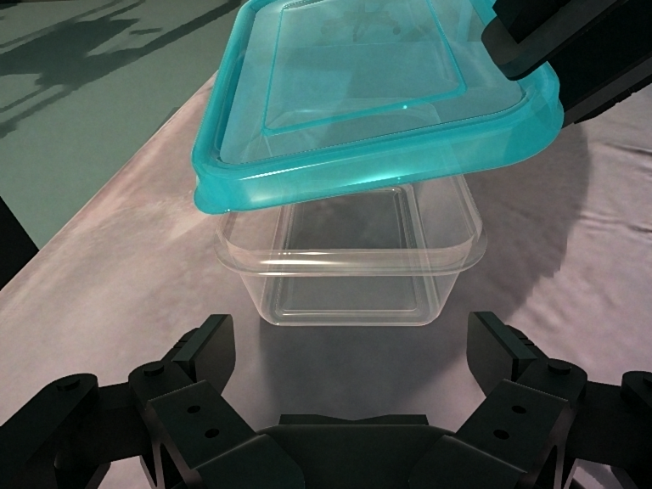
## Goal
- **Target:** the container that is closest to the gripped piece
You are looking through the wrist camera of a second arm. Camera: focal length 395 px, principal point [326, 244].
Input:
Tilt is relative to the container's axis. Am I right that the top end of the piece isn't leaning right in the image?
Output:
Yes
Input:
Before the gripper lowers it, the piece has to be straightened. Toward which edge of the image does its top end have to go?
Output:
Right
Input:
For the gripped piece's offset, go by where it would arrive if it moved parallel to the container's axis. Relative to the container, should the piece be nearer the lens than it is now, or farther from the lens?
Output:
Farther
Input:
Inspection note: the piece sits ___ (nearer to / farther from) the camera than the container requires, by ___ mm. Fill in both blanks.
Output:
Nearer to, 4 mm
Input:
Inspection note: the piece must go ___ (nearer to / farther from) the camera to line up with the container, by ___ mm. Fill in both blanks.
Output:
Farther from, 4 mm
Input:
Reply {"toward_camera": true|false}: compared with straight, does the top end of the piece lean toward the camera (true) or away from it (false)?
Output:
{"toward_camera": true}
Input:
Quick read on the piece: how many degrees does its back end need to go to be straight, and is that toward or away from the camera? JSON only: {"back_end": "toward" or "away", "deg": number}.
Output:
{"back_end": "away", "deg": 10}
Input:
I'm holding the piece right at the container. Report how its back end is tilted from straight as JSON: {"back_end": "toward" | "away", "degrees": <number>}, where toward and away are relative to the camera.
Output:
{"back_end": "toward", "degrees": 10}
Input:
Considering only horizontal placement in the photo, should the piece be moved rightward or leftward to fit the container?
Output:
It should be moved leftward.
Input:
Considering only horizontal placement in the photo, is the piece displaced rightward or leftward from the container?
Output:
It's displaced rightward.
